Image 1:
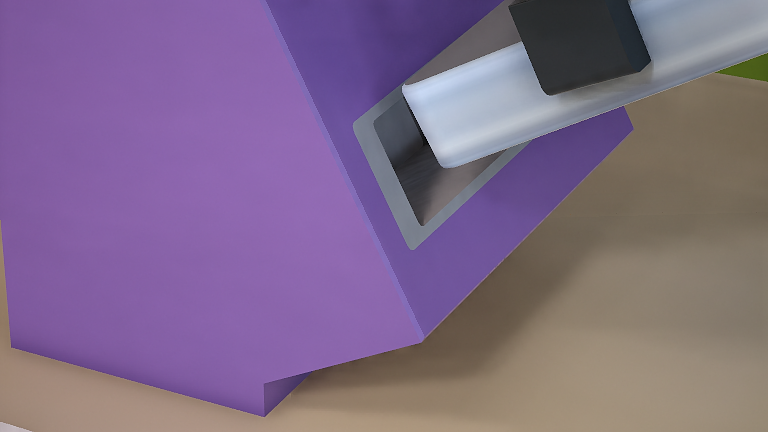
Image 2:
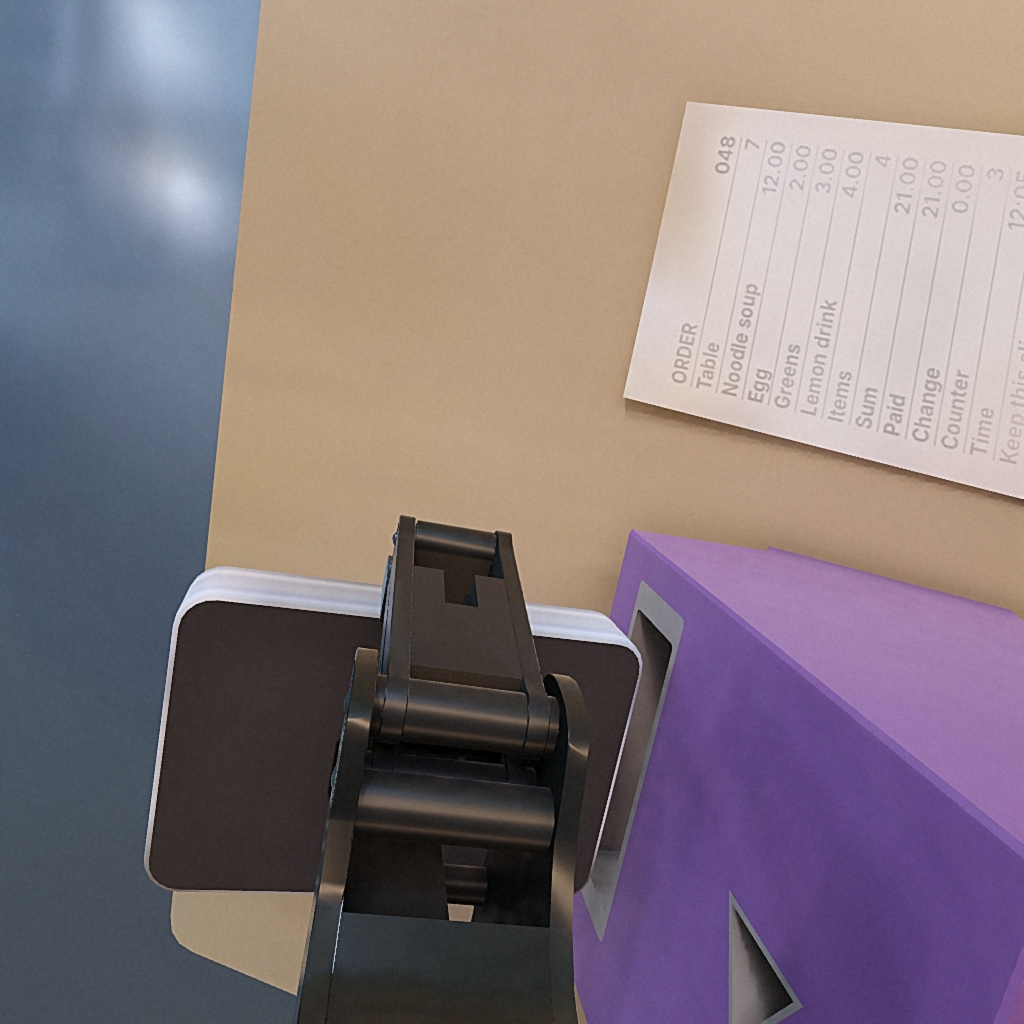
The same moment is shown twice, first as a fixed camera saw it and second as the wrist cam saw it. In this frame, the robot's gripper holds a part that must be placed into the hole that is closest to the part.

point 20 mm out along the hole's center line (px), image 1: (554, 84)
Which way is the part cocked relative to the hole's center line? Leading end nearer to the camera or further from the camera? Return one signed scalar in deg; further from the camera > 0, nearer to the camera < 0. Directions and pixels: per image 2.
2
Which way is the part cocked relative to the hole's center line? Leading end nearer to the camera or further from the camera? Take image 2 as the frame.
further
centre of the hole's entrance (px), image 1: (470, 111)
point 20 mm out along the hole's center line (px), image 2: (537, 748)
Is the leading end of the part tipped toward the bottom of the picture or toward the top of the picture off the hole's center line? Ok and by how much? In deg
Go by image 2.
up, 1°
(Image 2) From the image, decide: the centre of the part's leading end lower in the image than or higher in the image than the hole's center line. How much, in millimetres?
0.0 mm
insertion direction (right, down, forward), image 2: [0.96, 0.15, 0.21]
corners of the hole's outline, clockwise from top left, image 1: (371, 122), (515, 5), (558, 102), (421, 228)
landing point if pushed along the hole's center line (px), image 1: (447, 87)
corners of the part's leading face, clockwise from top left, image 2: (618, 623), (648, 655), (589, 891), (566, 840)
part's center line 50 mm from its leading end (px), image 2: (372, 738)
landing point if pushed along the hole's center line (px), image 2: (635, 758)
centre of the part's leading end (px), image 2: (604, 755)
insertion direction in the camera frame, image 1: [-0.79, 0.23, 0.57]
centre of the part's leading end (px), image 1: (477, 77)
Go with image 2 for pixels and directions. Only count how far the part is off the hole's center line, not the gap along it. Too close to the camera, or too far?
Too close.
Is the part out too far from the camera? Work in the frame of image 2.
No
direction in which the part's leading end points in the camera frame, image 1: [-0.77, 0.28, 0.58]
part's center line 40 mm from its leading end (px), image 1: (648, 10)
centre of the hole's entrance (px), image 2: (621, 756)
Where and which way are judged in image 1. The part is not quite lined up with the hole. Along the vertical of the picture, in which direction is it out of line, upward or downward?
Upward
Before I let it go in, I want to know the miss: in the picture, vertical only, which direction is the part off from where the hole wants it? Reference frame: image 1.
Up
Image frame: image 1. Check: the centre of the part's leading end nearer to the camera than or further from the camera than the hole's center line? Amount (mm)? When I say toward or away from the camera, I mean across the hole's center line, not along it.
nearer, 5.2 mm
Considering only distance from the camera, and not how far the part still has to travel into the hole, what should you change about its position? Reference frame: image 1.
Move it farther from the camera
